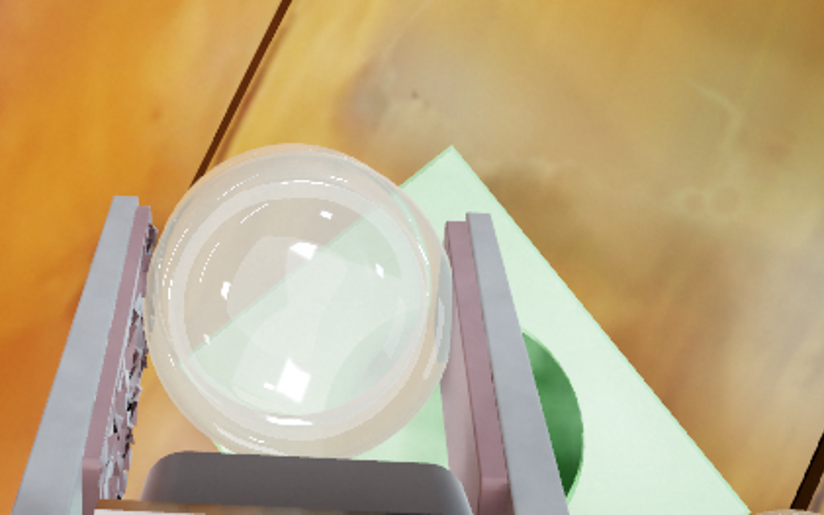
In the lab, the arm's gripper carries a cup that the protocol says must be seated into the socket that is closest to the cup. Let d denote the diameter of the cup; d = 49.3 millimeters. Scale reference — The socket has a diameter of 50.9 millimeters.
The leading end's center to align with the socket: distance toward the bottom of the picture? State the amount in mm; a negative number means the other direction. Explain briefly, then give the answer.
Leading end at (292, 282), socket at (450, 436)
Gap along the axis ≈ 36.0 mm
Pushed straight in, it lands at (325, 297)
Its miss has a component of 140.0 px toward the top of the picture
Scale that way ≈ 5.12 px/mm
Offset = 140.0 / 5.12 = 27.3 mm
Answer: 27.3
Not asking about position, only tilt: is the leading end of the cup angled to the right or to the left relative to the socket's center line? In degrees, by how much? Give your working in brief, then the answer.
Leading end at (292, 282)
50 mm back along its center line: (297, 301)
If it were straight, that would be at (228, 254)
The difference has a component of 67.2 px to the right
At about 6.82 px/mm, that's 67.2 / 6.82 = 9.9 mm
Its tail end leans asin(9.9 / 50) = 11° that way, so its leading end points to the left
Answer: left, 11 degrees
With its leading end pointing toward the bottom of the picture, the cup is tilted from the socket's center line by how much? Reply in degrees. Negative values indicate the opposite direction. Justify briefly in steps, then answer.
Leading end at (292, 282)
50 mm back along its center line: (297, 301)
If it were straight, that would be at (228, 254)
The difference has a component of 46.6 px toward the bottom of the picture
At about 6.99 px/mm, that's 46.6 / 6.99 = 6.7 mm
Its tail end leans asin(6.7 / 50) = 8° that way, so its leading end points toward the top of the picture
Answer: -8
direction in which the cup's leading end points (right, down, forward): [-0.01, 0.06, 1.00]
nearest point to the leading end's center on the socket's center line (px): (434, 441)
